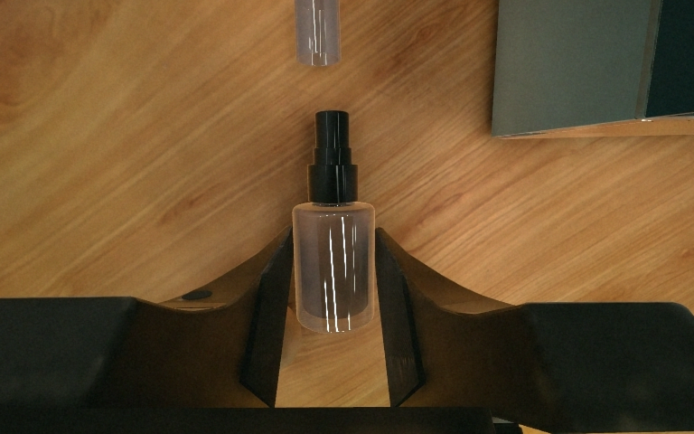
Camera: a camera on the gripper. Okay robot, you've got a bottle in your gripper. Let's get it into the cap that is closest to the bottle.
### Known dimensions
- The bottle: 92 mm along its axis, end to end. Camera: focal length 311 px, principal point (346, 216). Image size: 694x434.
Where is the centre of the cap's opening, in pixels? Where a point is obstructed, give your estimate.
(318, 59)

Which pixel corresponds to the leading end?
(332, 112)

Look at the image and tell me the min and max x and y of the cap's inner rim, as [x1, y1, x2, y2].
[298, 53, 339, 65]

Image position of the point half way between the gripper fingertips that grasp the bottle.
(334, 222)

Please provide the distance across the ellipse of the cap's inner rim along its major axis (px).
41

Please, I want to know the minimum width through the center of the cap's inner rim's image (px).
12

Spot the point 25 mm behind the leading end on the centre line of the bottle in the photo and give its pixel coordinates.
(333, 172)

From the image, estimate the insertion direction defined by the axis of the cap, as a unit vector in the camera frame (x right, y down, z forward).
[-0.02, -0.98, -0.19]

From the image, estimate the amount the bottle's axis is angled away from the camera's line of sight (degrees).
81

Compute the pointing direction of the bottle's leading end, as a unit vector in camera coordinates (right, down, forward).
[-0.01, -0.99, -0.17]

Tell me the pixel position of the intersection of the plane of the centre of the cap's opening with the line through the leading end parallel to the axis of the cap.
(330, 54)

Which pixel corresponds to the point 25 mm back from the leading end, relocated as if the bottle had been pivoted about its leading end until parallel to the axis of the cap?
(333, 171)

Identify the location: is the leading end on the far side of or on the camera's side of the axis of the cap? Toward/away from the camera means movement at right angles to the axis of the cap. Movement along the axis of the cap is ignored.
camera's side

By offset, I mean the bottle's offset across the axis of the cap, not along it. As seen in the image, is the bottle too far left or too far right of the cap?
Too far right

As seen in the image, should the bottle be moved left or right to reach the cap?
Left
